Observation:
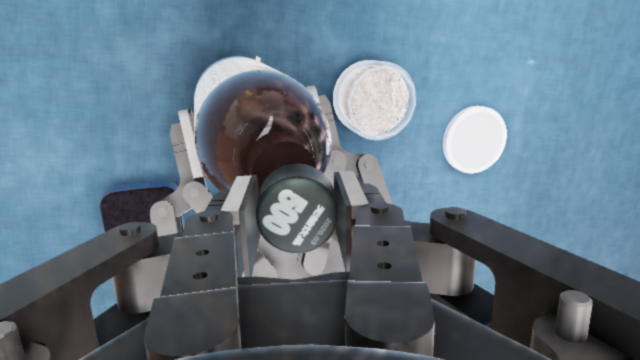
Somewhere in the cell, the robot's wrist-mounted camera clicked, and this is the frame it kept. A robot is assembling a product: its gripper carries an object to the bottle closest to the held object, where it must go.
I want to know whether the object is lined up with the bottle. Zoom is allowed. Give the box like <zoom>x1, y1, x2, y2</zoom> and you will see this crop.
<zoom>190, 70, 390, 270</zoom>
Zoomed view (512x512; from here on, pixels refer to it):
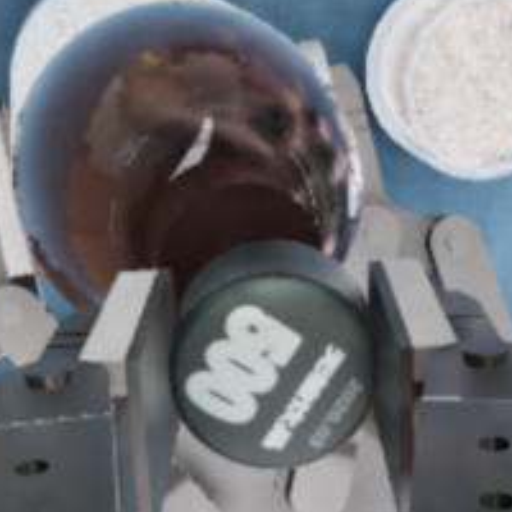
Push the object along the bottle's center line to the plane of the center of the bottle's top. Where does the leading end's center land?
[266, 321]
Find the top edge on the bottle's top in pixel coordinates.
[240, 182]
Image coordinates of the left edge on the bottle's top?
[158, 271]
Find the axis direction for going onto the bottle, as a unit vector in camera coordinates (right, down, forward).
[-0.26, -0.30, 0.92]
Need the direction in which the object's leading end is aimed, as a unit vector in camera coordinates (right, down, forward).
[-0.05, -0.32, 0.94]
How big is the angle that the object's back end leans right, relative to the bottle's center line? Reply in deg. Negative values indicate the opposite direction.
-12
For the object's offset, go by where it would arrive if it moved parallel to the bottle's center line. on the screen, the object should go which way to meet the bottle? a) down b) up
b
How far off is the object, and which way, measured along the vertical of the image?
9 mm toward the bottom
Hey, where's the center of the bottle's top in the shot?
[242, 264]
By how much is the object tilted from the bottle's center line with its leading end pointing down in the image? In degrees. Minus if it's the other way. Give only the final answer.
-1
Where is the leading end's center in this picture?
[274, 333]
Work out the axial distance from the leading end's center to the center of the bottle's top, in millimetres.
5
